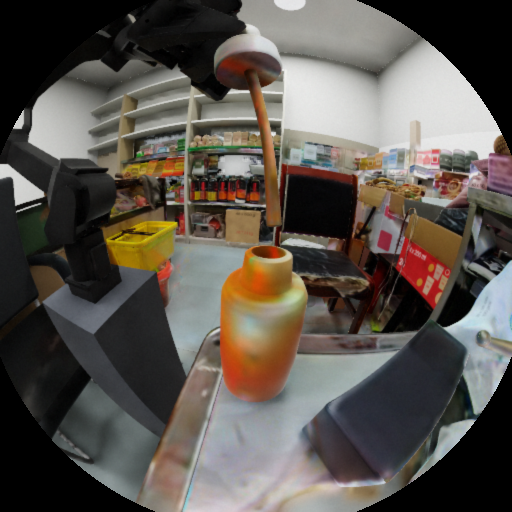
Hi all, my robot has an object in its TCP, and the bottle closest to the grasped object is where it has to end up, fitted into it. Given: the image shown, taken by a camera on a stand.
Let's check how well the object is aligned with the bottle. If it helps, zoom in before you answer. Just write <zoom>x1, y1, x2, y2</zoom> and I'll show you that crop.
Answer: <zoom>220, 150, 350, 280</zoom>
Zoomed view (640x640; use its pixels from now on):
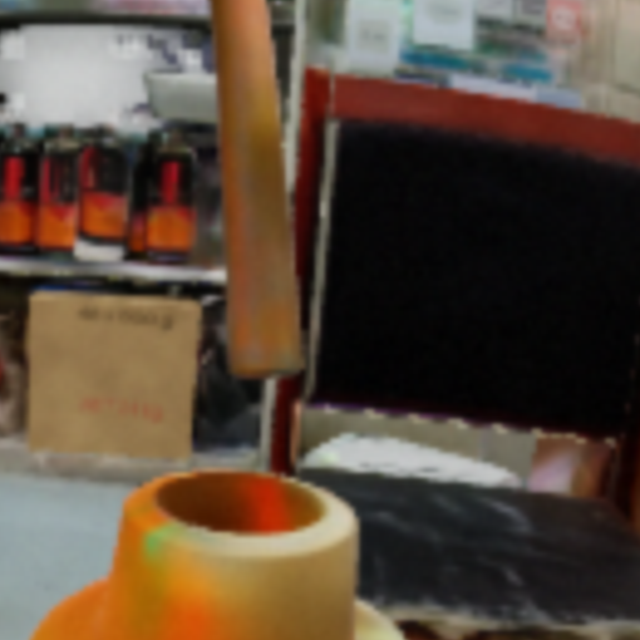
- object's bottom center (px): (268, 379)
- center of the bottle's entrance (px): (241, 501)
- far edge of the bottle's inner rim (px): (244, 473)
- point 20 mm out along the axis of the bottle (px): (261, 274)
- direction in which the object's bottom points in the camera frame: [0.12, 0.97, 0.19]
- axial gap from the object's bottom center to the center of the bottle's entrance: 9.2 mm
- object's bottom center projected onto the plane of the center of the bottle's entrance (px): (259, 471)
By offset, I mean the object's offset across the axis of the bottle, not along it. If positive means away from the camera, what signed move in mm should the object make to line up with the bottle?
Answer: -8.2 mm
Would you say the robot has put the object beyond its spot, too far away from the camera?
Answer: Yes
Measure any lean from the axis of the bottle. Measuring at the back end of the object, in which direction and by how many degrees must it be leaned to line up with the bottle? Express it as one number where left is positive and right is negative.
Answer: -11°
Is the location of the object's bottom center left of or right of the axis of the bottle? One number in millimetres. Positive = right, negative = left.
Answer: 1.4
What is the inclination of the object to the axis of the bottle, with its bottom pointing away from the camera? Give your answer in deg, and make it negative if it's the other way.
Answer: -11
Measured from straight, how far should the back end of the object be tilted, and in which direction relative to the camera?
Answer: 11°, toward the camera
